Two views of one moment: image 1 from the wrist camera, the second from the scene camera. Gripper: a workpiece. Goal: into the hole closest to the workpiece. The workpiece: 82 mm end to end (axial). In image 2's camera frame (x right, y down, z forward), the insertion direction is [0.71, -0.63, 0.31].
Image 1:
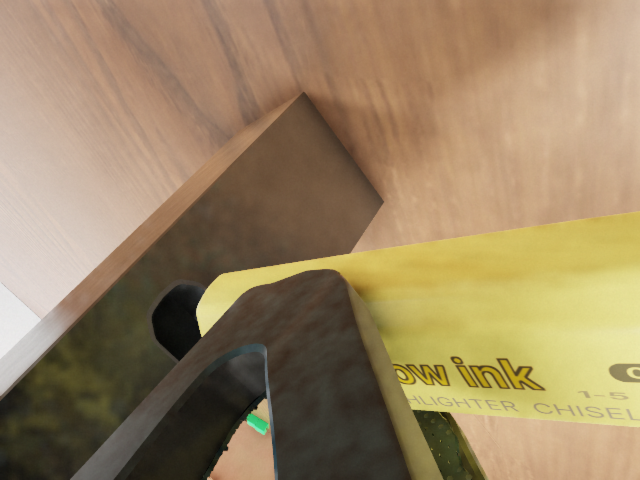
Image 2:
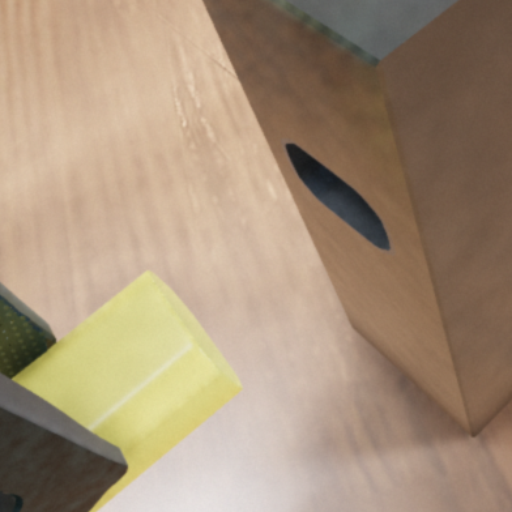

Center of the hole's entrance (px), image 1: (204, 335)
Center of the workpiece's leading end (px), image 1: (250, 336)
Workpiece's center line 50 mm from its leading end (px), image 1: (557, 327)
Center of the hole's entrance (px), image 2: (336, 196)
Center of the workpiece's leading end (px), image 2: (195, 327)
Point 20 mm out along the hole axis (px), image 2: (245, 271)
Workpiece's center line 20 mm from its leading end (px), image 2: (86, 416)
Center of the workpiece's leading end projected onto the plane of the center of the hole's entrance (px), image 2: (352, 196)
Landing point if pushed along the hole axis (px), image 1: (174, 335)
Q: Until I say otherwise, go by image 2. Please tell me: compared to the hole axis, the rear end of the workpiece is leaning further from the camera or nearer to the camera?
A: Further
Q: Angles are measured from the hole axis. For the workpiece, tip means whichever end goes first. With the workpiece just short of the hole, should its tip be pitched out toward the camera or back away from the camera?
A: Back away from the camera
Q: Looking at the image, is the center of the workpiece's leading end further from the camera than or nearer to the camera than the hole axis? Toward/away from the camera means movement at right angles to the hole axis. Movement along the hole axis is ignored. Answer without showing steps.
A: Nearer
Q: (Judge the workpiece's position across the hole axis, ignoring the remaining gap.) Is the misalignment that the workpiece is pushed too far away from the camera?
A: No
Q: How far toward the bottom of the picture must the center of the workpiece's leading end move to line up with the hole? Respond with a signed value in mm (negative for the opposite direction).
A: -1.7
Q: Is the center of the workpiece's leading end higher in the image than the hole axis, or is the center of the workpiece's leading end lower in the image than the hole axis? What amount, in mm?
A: Lower, 1.7 mm
